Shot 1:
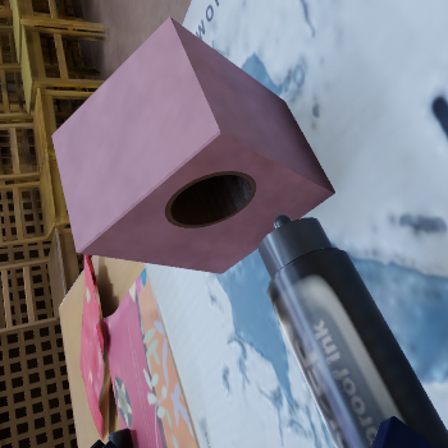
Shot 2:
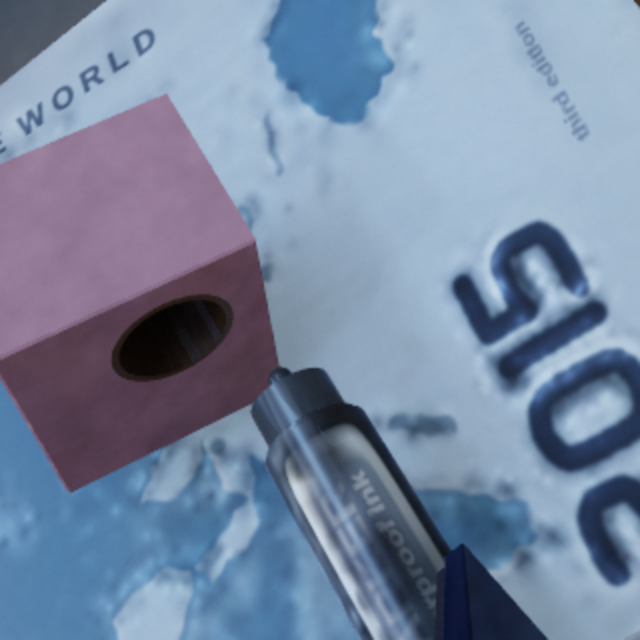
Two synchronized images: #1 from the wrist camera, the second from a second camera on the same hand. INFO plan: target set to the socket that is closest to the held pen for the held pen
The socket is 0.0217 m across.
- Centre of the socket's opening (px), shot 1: (212, 201)
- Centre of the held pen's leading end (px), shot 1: (278, 216)
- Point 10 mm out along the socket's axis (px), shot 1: (224, 233)
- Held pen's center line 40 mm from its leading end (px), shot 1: (359, 375)
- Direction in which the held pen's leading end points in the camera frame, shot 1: [-0.42, -0.79, 0.44]
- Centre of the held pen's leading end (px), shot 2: (275, 369)
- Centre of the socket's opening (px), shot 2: (173, 339)
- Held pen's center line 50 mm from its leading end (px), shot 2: (413, 606)
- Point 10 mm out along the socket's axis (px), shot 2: (195, 380)
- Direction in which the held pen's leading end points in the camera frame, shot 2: [-0.47, -0.74, 0.48]
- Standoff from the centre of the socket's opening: 14 mm
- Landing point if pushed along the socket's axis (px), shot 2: (243, 314)
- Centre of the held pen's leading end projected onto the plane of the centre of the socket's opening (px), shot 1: (258, 172)
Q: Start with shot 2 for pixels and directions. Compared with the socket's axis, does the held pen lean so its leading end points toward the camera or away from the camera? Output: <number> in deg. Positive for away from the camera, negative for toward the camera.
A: -2.5
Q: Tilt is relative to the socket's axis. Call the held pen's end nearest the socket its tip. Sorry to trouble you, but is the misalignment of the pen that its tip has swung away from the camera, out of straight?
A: No
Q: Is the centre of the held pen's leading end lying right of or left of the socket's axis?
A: Right
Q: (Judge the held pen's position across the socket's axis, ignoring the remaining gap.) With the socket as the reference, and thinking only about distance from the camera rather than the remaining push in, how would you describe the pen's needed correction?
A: Closer to the camera
